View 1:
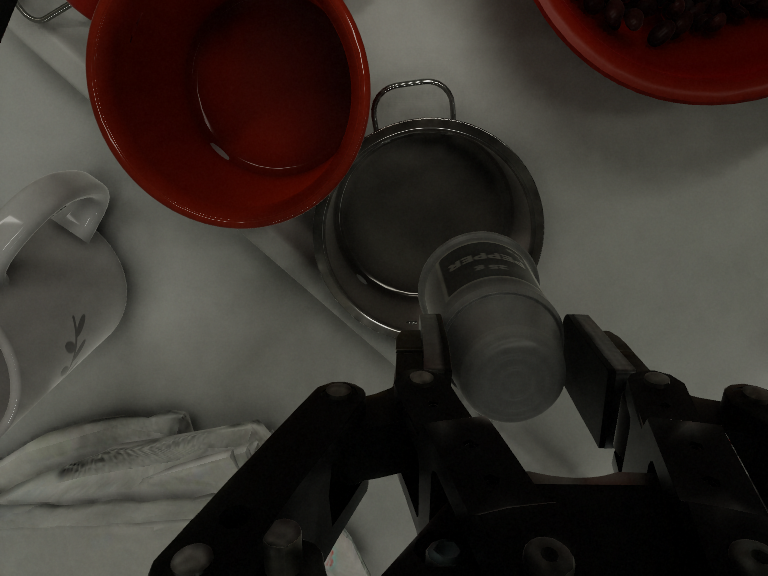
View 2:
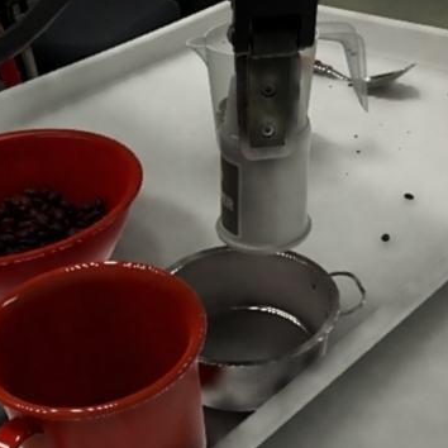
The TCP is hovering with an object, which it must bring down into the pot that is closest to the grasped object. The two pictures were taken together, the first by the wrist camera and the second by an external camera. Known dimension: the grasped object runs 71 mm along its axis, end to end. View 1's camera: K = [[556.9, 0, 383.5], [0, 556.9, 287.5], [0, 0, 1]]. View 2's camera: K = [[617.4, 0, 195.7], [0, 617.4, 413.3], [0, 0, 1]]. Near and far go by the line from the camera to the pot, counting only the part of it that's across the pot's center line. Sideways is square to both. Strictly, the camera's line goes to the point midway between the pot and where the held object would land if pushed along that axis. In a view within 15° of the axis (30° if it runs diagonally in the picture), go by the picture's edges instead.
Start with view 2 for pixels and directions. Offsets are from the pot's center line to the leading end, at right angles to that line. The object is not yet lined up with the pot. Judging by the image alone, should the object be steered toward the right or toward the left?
Toward the left
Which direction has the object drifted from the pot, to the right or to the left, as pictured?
It has drifted to the right.
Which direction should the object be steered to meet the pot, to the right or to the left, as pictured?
It should be steered to the left.
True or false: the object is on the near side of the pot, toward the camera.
False
